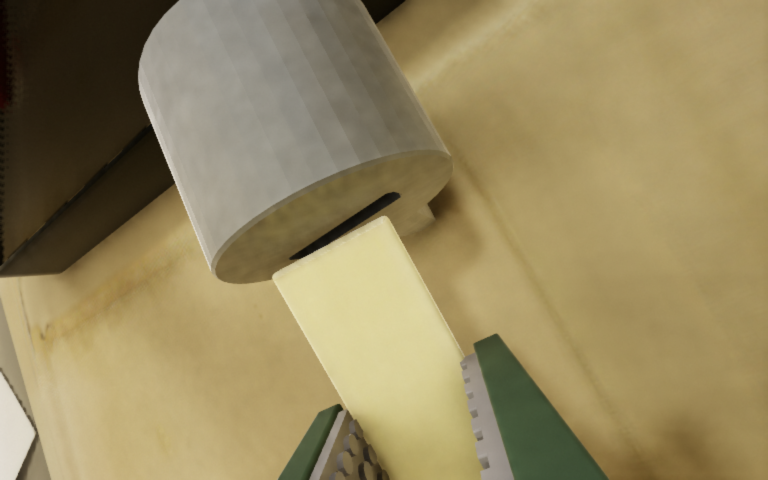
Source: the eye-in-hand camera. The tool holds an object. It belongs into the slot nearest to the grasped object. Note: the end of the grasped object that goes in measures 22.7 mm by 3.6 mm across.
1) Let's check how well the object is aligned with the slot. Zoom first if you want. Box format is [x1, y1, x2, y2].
[110, 10, 580, 480]
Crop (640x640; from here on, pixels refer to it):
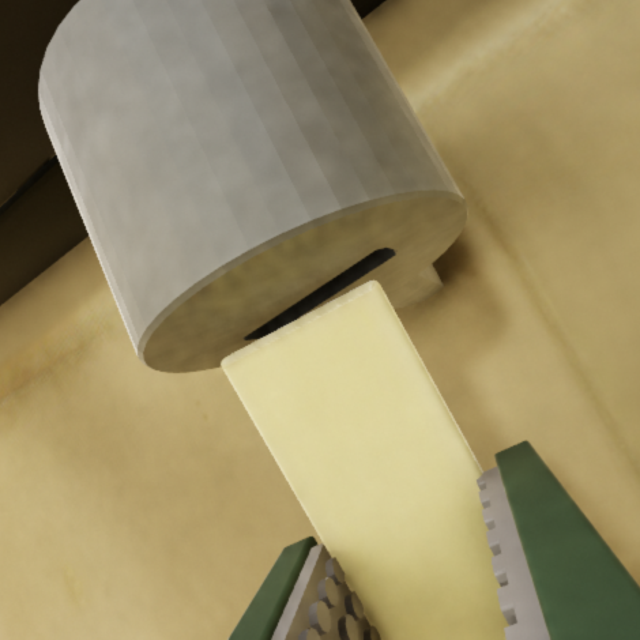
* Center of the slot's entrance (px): (317, 297)
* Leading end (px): (296, 319)
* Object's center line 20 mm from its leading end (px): (372, 455)
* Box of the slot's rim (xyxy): [238, 246, 401, 341]
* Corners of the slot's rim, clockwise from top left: (238, 341), (381, 246), (401, 251), (267, 337)
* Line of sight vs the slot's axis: 75 deg
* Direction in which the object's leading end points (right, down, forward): [-0.48, -0.88, -0.08]
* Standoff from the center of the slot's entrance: 3.3 mm
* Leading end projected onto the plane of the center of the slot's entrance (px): (285, 296)
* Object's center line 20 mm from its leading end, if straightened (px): (367, 469)
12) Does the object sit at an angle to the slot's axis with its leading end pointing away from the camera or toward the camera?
Toward
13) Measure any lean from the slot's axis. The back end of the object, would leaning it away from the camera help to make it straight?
No
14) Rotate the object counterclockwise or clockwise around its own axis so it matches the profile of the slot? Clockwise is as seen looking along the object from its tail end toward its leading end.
Counterclockwise
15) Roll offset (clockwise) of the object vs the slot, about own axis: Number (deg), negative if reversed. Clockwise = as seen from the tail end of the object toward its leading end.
+14
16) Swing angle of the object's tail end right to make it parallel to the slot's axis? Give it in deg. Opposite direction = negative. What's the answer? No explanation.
-3
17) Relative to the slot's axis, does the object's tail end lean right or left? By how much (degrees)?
Right, 3 deg
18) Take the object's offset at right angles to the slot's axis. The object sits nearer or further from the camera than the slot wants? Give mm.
Nearer, 7.5 mm.
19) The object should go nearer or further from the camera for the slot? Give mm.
Further, 7.5 mm.
